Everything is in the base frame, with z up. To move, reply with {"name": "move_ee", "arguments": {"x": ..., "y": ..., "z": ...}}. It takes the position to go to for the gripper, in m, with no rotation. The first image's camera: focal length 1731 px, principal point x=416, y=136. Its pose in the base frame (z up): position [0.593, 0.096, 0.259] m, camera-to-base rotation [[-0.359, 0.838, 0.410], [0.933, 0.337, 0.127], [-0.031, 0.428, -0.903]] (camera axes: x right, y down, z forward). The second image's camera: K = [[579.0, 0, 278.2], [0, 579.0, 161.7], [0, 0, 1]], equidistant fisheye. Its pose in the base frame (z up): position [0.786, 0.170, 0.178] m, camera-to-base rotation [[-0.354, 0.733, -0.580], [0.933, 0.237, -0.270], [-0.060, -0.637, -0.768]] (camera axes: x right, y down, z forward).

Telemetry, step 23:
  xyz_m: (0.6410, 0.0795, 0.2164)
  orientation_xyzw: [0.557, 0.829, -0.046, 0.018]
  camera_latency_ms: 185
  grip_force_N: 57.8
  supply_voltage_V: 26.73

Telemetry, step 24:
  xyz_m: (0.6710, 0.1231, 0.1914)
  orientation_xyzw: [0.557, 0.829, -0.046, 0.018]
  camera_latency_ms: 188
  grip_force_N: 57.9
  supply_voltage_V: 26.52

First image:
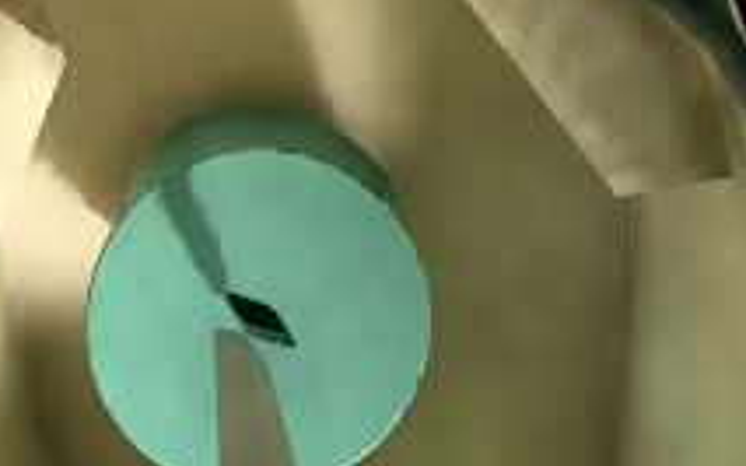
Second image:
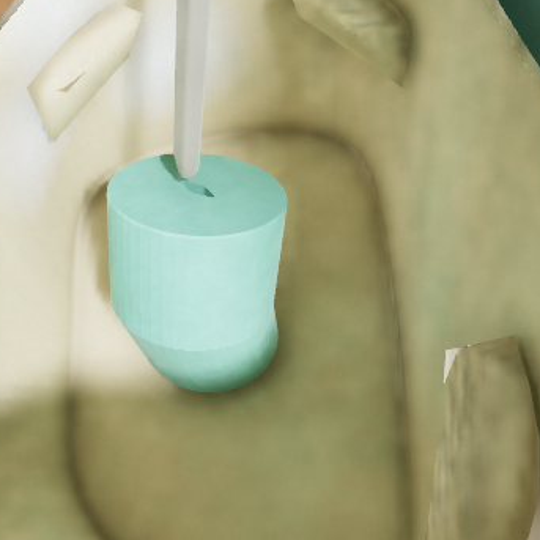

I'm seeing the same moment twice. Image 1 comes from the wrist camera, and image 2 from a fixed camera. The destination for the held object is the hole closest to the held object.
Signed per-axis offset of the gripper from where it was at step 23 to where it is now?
(0.0300, 0.0436, -0.0250)
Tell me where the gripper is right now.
(0.6710, 0.1231, 0.1914)
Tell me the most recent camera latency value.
188 ms
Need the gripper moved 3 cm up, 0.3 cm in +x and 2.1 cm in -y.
{"name": "move_ee", "arguments": {"x": 0.6740, "y": 0.1021, "z": 0.2214}}
